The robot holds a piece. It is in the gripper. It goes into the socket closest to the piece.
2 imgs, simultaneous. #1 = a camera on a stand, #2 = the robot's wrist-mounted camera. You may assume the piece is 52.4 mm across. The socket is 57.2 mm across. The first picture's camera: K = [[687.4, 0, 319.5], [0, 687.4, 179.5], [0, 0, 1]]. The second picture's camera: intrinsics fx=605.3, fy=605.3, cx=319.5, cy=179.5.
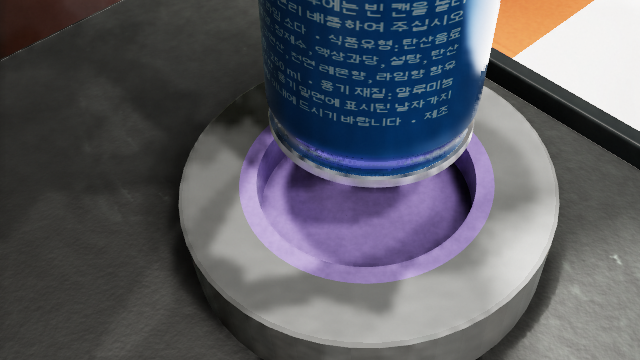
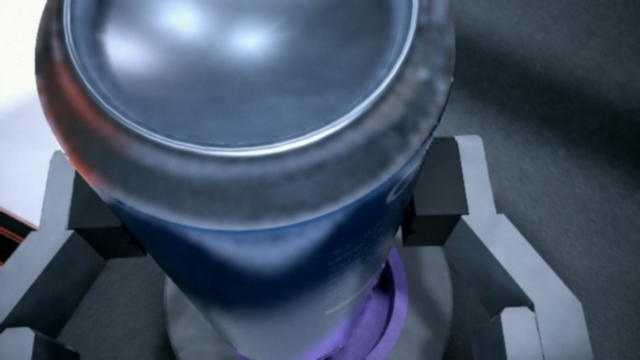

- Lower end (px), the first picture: (370, 116)
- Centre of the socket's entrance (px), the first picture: (365, 175)
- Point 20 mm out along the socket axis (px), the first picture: (364, 120)
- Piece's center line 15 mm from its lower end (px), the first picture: (373, 67)
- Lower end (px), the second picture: (288, 283)
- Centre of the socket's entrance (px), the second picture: (311, 287)
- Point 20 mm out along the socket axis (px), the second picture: (317, 273)
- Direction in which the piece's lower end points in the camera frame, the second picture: [-0.01, 0.40, 0.92]
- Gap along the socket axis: 13 mm
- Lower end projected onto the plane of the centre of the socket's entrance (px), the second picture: (286, 291)
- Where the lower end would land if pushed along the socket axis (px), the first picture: (370, 151)
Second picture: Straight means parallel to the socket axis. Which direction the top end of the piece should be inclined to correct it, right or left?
It should be inclined to the right.
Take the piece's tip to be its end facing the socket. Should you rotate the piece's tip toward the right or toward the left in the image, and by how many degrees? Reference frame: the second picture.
Toward the left, 5.0°
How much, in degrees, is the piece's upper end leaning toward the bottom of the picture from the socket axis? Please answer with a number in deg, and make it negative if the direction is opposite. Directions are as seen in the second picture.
-1.1
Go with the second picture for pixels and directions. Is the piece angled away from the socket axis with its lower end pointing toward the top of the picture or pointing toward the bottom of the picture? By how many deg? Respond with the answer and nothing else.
Down, 1.1 degrees
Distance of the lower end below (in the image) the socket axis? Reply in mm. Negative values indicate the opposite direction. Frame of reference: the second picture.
2
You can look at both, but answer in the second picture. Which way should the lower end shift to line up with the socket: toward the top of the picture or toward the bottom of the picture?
Up
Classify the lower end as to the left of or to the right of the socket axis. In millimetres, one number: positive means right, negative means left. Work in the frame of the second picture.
-9
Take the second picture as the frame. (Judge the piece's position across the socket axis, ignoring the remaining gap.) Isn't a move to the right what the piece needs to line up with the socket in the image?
Yes
